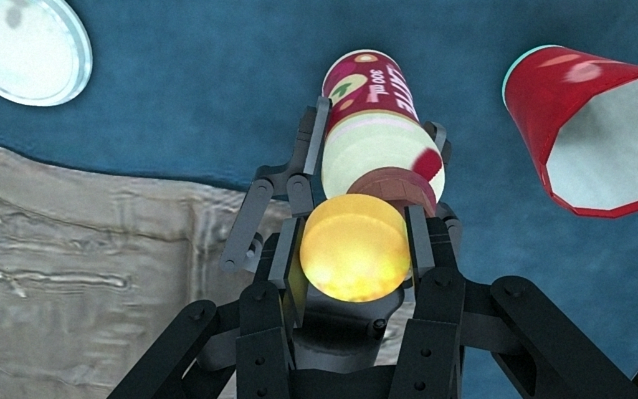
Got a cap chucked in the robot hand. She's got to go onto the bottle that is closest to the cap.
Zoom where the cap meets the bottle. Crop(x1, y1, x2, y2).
crop(200, 70, 510, 380)
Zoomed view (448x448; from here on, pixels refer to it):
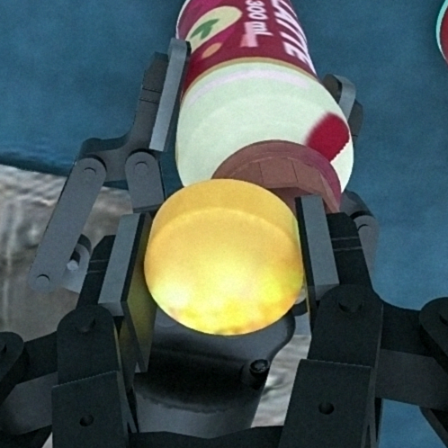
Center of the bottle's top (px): (280, 235)
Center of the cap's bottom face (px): (226, 237)
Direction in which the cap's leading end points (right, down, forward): [0.09, -0.52, 0.85]
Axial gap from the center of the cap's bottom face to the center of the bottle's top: 4 mm
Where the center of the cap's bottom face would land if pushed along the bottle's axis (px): (225, 229)

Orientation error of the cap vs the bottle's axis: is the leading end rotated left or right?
Right

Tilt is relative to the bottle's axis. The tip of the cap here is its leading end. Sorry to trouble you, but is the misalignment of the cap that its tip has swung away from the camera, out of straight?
Yes

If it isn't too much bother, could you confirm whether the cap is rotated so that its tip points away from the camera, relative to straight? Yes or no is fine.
Yes

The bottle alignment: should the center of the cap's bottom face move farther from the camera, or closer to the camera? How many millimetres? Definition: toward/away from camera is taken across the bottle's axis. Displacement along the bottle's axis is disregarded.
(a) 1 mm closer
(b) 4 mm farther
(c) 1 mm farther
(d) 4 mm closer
b

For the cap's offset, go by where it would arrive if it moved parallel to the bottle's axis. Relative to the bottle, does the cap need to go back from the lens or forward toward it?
Back from the lens, 4 mm.
